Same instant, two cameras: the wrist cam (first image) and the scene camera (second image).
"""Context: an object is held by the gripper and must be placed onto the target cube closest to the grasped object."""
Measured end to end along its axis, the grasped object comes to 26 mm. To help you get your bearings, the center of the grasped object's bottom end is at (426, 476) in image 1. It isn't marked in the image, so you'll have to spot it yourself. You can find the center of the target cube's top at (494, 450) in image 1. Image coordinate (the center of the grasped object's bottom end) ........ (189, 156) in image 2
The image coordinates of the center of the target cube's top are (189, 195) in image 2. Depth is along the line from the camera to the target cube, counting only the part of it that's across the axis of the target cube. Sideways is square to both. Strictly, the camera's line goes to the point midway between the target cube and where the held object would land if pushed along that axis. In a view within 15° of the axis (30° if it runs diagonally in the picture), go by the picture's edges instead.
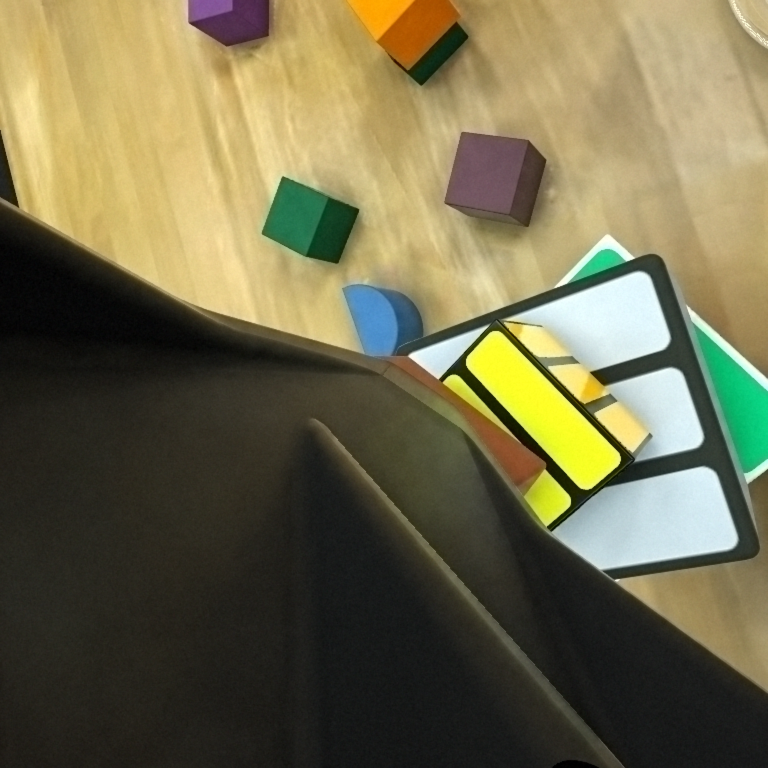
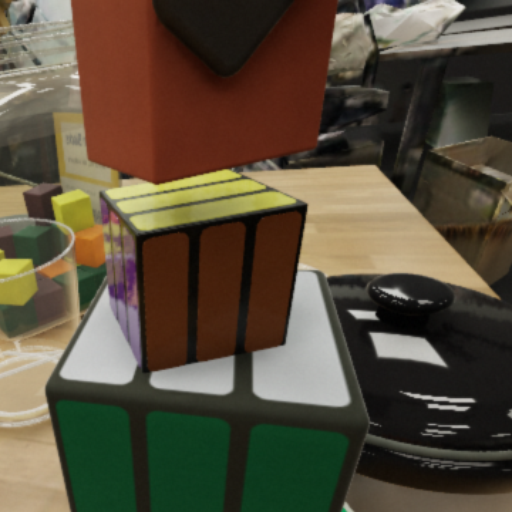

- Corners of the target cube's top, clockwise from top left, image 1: (495, 316), (636, 460), (494, 580), (377, 441)
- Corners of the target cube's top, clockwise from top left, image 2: (98, 190), (229, 167), (310, 202), (135, 234)
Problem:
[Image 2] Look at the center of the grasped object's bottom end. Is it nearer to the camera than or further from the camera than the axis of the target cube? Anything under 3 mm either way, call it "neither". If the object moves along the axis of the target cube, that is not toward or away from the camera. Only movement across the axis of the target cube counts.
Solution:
Nearer
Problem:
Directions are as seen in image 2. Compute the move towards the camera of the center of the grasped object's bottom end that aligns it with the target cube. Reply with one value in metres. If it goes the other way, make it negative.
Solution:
-0.0082
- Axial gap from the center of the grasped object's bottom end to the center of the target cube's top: 0.0086 m
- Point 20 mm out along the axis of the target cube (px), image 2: (191, 69)
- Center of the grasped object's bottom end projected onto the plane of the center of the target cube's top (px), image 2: (188, 209)
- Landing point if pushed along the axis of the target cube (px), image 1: (448, 466)
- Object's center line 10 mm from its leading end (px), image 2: (190, 84)
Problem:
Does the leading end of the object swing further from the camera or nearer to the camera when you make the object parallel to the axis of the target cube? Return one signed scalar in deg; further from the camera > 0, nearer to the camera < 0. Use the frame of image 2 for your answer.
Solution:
1.4
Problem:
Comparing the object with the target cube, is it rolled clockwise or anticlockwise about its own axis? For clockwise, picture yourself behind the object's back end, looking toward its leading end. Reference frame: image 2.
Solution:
Anticlockwise
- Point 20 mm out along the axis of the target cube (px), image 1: (445, 472)
